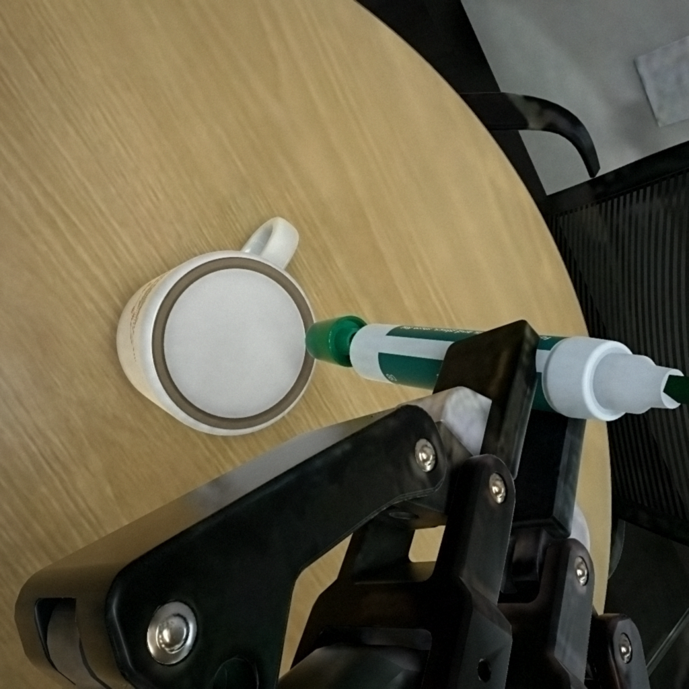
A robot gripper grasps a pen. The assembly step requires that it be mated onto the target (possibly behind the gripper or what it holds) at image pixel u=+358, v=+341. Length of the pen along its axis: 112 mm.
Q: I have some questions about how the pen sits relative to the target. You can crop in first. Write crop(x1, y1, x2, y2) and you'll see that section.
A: crop(280, 260, 440, 420)
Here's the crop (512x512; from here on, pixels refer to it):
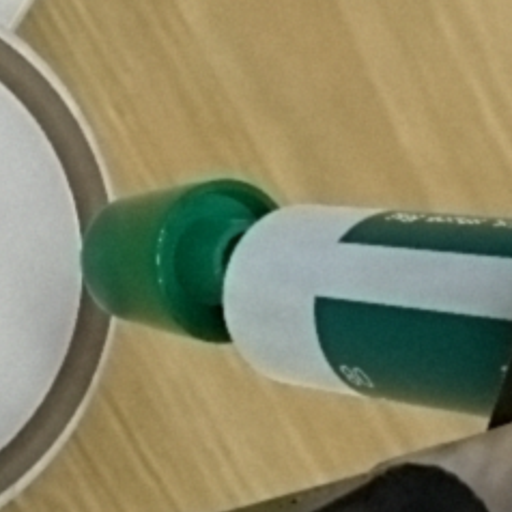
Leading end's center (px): [298, 293]
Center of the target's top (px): [250, 262]
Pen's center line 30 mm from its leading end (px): [471, 315]
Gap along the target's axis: 21 mm
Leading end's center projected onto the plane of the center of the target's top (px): [197, 287]
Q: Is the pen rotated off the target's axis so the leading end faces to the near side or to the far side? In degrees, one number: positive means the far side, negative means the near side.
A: 1
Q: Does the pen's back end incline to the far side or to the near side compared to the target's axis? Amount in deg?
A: Near side, 1°
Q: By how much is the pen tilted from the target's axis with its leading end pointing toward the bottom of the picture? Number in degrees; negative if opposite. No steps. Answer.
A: -2
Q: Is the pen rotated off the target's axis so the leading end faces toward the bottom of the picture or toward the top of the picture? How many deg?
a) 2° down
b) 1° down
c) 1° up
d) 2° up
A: d
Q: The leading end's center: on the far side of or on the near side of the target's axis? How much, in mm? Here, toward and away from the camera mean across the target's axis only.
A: Near side, 7 mm
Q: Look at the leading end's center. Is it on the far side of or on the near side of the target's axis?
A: Near side
